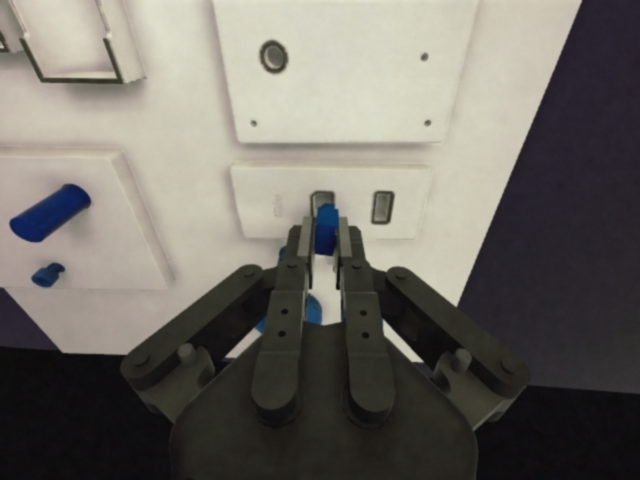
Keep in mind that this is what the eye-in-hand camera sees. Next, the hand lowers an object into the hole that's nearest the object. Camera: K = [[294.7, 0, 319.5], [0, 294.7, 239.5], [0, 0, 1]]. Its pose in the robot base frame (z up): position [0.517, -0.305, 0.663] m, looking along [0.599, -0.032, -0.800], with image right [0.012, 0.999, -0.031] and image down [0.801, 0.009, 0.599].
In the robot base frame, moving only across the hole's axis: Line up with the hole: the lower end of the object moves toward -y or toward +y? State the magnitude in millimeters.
-y, 2 mm
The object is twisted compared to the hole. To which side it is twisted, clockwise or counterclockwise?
Clockwise
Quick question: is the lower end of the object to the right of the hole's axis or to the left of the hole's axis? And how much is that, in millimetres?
Right, 2 mm
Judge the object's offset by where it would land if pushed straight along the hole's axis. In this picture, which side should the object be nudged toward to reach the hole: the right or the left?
It should be nudged toward the left.
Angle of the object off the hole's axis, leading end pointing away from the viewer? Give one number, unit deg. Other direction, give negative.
-1
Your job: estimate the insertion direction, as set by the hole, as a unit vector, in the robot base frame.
[0.00, 0.00, -1.00]
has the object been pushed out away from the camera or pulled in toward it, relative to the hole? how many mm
pushed out away from the camera, 2 mm
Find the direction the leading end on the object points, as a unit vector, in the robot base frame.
[-0.01, 0.01, -1.00]
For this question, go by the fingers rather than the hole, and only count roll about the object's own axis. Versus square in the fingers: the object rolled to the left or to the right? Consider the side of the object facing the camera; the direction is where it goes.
Right
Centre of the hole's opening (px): (322, 207)
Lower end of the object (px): (326, 214)
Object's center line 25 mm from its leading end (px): (325, 239)
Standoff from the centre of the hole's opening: 5 mm
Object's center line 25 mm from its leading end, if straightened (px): (325, 239)
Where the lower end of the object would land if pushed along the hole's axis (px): (326, 210)
